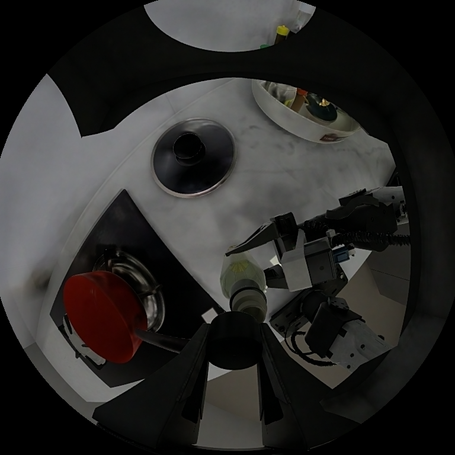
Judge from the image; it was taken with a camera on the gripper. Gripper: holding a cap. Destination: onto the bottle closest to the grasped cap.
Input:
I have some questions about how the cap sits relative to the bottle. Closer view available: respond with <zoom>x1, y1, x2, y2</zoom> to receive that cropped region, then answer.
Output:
<zoom>180, 270, 290, 380</zoom>
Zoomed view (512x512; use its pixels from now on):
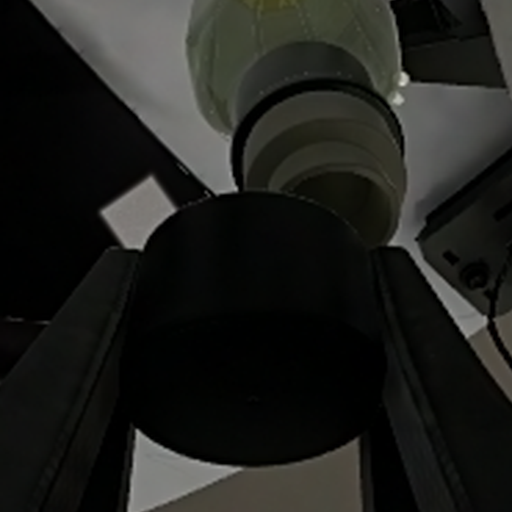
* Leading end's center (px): x=253, y=276
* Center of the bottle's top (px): x=333, y=221
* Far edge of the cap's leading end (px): x=265, y=349
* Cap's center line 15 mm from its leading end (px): x=253, y=357
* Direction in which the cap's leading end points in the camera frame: [0.03, -0.12, 0.99]
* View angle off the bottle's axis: 32°
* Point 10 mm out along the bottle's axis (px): x=342, y=259
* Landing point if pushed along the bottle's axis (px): x=252, y=245
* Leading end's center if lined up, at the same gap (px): x=340, y=251
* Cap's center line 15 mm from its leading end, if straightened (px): x=255, y=347
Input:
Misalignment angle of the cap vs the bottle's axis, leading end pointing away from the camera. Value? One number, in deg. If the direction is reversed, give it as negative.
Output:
-7
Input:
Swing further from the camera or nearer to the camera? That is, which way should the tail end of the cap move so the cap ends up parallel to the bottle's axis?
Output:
Nearer
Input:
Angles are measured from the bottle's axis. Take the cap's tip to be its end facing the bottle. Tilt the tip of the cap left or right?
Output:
Left
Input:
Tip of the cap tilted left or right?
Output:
Right
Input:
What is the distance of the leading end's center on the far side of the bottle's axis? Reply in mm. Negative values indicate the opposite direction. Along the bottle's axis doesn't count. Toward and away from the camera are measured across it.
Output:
+2.4
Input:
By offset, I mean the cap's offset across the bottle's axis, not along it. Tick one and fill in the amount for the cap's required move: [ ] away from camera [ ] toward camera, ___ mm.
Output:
Toward camera, 2.4 mm
